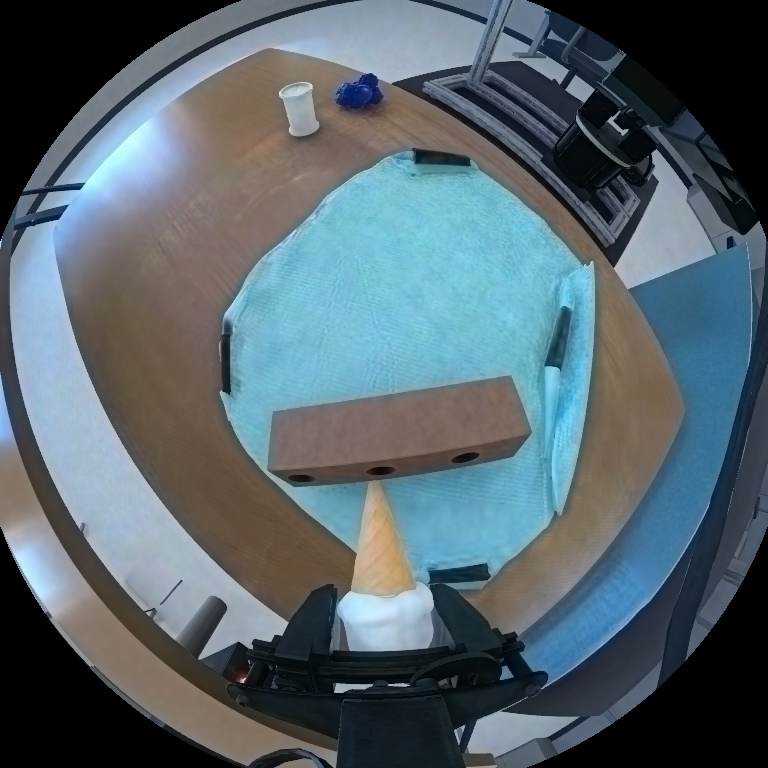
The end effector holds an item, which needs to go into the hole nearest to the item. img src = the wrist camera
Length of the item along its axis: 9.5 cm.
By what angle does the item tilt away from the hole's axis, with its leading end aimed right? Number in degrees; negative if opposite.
0.1
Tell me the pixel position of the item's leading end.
[374, 480]
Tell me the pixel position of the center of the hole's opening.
[381, 471]
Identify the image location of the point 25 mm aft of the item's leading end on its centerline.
[378, 531]
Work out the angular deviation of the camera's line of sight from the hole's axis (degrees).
73.0
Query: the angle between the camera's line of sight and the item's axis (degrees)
76.8
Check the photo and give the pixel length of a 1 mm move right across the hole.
2.1
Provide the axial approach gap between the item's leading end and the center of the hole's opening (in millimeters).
4
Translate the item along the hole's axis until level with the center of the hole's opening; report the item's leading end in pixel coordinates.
[373, 472]
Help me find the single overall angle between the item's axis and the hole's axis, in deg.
2.0
